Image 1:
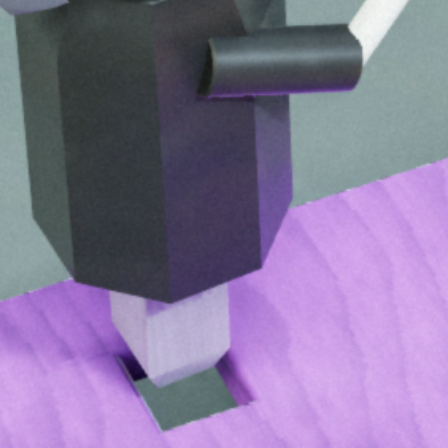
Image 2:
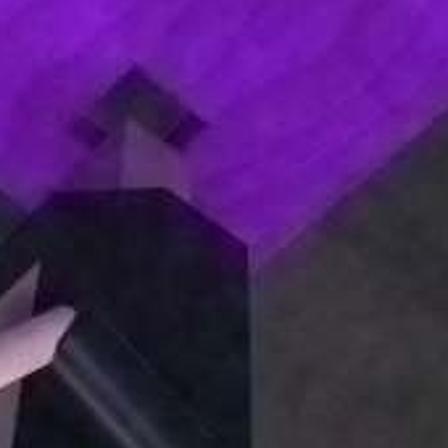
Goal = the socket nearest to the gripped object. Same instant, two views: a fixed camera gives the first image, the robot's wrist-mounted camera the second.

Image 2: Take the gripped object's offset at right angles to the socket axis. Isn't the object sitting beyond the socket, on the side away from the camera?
Yes
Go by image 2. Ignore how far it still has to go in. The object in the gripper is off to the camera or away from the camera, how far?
Away from the camera, 2.1 mm.
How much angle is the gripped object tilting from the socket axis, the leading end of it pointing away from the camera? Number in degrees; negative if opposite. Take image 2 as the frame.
-5
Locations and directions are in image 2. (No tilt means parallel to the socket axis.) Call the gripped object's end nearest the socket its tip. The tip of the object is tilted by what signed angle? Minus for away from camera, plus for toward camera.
+5°
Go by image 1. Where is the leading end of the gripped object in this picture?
(172, 357)
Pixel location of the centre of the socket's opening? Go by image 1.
(187, 375)
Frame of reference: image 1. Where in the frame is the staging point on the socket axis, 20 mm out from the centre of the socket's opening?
(196, 259)
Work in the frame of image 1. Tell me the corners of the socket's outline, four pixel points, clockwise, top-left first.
(118, 353), (213, 322), (257, 398), (161, 429)
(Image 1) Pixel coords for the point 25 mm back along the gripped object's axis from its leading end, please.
(162, 203)
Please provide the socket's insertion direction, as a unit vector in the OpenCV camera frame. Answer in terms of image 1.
[-0.04, 0.69, 0.73]
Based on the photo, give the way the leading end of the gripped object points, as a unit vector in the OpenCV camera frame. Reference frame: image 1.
[0.05, 0.71, 0.70]
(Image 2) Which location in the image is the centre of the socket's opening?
(136, 127)
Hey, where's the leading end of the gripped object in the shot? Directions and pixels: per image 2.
(133, 149)
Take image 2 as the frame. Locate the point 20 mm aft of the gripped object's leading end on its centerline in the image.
(124, 262)
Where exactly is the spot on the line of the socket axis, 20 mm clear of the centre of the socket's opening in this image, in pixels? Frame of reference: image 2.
(128, 222)
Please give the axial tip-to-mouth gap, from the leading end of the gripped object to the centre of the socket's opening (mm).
1.7
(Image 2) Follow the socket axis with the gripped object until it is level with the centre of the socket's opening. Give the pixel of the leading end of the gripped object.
(133, 142)
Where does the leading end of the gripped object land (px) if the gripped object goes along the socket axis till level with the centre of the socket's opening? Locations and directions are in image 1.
(172, 366)
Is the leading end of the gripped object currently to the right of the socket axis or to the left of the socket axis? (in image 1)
left
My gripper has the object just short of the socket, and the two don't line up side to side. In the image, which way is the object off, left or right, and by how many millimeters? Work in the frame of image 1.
Left, 1.8 mm
